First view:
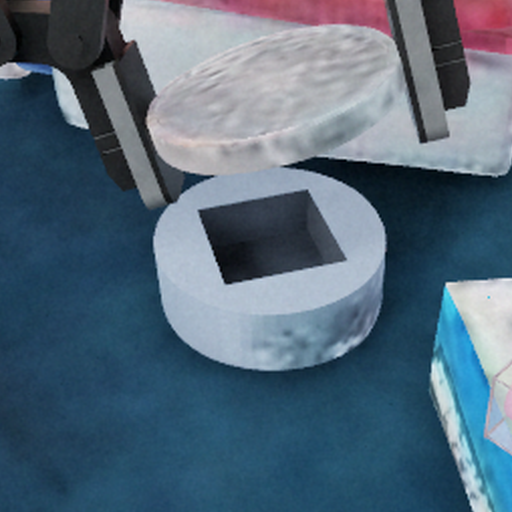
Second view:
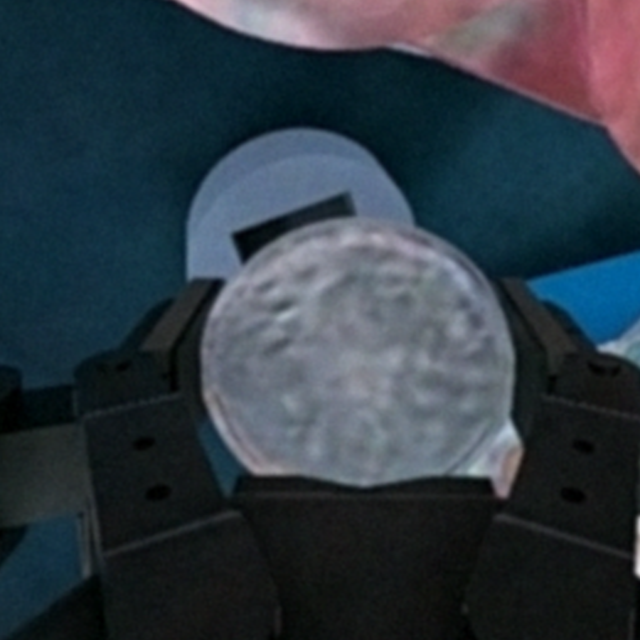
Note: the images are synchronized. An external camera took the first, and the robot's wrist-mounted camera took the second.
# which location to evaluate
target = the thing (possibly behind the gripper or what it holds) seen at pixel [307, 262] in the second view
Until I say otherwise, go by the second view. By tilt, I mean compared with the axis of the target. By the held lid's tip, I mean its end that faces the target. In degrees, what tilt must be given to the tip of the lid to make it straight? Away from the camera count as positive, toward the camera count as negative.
-10°
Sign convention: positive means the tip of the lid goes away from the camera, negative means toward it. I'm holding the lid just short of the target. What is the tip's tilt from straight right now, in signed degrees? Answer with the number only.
10
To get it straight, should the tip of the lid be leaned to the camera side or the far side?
Lean it 10° to the camera side.
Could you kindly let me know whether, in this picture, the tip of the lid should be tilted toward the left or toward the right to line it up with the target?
The tip should be tilted toward the left.
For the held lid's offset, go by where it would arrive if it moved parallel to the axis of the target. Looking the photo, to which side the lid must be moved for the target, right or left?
Left
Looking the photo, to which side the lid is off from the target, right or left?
Right
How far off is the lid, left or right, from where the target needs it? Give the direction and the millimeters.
2.8 mm right
